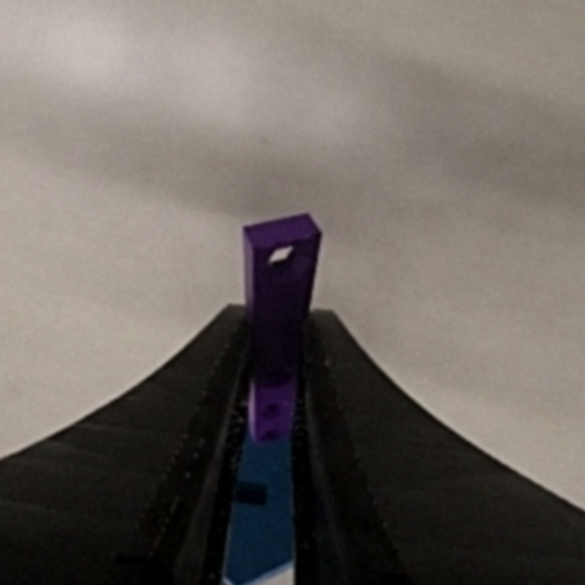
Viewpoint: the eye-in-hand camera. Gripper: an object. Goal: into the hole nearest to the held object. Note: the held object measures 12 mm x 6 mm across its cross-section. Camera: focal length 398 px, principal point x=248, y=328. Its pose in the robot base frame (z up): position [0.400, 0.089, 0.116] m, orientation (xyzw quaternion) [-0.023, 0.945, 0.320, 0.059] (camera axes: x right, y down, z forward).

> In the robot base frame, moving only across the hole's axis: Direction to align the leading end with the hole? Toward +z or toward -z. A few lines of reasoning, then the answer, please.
Move to the right ≈ -8.5 mm, along [-0.99, -0.05, -0.14]
Move away from the viewer ≈ -8.9 mm, along [0.15, -0.24, -0.96]
z: -8.5 × -0.14 + -8.9 × -0.96 = 9.7 mm
=> +z
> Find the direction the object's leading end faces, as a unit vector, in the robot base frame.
[0.01, 0.96, -0.27]
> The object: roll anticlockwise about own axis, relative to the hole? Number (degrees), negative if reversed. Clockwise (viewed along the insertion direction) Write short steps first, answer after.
Across its leading end, its midline runs from x=252, y=438 to x=286, y=428
Matched to the hole, that would run from x=251, y=431 to x=287, y=435
So it's rolled about 24° anticlockwise
=> 24
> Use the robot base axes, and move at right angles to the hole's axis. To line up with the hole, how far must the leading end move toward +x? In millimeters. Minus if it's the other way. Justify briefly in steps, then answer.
Move to the right ≈ -8.5 mm, along [-0.99, -0.05, -0.14]
Move away from the viewer ≈ -8.9 mm, along [0.15, -0.24, -0.96]
x: -8.5 × -0.99 + -8.9 × 0.15 = 7.1 mm
=> 7.1
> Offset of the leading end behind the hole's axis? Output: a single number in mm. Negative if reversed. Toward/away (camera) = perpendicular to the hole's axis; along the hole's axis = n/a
8.9
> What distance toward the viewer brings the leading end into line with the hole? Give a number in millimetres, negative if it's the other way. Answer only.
8.9
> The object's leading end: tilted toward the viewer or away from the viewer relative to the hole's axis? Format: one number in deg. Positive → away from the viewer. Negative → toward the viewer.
2
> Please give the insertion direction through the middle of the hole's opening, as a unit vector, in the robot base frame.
[-0.01, 0.97, -0.24]
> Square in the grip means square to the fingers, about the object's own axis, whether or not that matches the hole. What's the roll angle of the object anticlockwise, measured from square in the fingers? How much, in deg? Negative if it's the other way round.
22
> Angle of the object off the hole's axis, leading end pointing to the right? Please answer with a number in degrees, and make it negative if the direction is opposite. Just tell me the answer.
-1
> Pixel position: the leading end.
x=269, y=433
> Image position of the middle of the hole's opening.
x=247, y=492
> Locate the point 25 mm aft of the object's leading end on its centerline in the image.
x=271, y=398
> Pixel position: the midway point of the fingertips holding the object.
x=274, y=349
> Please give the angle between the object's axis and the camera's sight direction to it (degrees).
22
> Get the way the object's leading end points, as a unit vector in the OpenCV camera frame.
[0.02, 0.60, 0.80]
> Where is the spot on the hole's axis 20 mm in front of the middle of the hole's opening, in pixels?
x=245, y=474
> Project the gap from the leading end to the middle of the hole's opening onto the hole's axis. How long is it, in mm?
Can't tell exactly from this far: roughly 28 to 46 mm. A closer look would settle it.
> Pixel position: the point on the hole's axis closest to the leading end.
x=244, y=460
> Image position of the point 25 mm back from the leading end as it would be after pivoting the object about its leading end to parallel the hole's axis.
x=270, y=396
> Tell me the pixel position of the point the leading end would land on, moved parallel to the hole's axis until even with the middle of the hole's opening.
x=268, y=468
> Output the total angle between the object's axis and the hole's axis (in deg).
2
